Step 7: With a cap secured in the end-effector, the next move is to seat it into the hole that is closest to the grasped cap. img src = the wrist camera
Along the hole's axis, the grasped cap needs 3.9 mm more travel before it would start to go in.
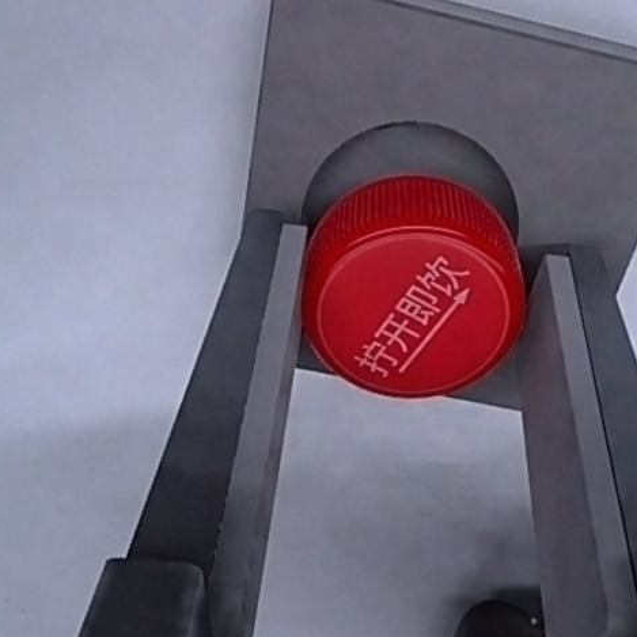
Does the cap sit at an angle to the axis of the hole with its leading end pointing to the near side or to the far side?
near side

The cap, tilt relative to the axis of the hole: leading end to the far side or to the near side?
near side

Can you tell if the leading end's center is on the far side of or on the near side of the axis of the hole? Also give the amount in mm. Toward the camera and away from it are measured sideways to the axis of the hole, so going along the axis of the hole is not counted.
far side, 4.4 mm

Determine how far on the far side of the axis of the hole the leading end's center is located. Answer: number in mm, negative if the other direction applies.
4.4

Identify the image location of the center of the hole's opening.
(409, 231)

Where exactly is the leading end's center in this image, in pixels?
(410, 270)

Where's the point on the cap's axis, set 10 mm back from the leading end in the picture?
(412, 309)

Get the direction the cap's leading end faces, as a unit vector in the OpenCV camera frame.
[-0.01, -0.58, 0.81]

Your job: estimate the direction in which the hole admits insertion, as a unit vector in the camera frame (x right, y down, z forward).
[0.00, -0.48, 0.88]

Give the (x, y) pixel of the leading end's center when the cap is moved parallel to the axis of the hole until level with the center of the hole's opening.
(410, 259)
